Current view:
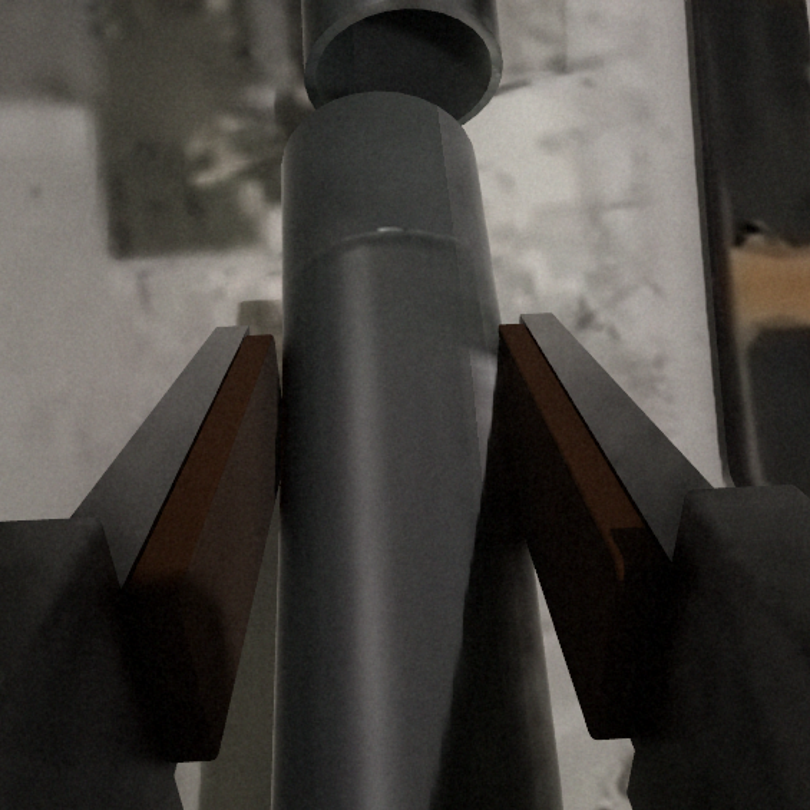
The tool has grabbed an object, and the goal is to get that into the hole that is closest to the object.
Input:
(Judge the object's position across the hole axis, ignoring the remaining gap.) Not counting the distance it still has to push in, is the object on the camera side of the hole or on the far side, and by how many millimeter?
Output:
On the camera side, 15 mm.

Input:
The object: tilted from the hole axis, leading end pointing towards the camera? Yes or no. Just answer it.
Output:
No

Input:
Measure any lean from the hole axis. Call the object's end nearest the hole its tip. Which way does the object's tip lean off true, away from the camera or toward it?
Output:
Away

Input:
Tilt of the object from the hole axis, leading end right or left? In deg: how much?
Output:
Right, 1°

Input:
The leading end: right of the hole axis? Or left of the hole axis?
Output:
Left

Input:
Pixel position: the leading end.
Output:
(379, 176)

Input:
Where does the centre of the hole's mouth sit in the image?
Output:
(403, 78)

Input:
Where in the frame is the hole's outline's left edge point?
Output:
(315, 85)

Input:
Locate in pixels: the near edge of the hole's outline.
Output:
(400, 6)

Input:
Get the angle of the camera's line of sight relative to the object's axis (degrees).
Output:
44°

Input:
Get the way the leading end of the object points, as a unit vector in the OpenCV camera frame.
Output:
[-0.04, -0.91, 0.40]

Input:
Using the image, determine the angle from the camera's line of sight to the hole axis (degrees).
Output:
51°

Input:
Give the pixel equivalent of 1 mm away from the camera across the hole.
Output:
4.3

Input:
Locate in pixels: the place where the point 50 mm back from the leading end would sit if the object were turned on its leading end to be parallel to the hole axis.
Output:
(401, 537)

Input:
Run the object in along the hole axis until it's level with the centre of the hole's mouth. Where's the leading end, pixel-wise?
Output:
(369, 7)
